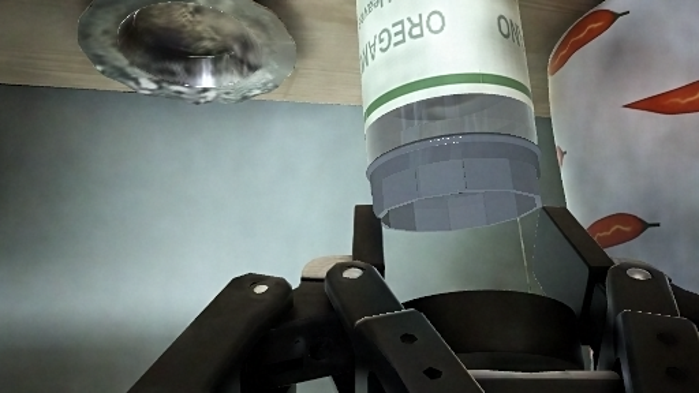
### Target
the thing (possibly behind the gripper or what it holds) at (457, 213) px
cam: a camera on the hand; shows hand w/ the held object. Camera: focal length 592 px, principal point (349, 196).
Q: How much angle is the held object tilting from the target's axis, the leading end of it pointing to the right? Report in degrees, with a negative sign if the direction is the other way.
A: 1.2
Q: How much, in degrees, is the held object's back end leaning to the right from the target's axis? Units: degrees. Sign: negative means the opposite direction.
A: -1.2
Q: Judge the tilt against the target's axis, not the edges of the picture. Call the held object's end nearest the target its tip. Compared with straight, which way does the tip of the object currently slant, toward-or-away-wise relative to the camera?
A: Away from the camera
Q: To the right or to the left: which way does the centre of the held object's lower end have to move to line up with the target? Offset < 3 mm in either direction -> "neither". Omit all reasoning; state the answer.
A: neither
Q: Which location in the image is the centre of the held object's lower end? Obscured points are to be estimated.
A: (471, 326)
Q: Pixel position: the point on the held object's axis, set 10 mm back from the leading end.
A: (476, 365)
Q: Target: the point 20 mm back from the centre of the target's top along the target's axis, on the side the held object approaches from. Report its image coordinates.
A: (466, 288)
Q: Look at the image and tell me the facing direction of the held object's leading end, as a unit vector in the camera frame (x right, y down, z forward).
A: [0.01, -0.86, 0.51]
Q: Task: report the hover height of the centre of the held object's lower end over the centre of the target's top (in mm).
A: 30
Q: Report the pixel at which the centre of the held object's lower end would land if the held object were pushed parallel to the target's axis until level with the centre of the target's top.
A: (458, 213)
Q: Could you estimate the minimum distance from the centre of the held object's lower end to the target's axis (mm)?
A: 0
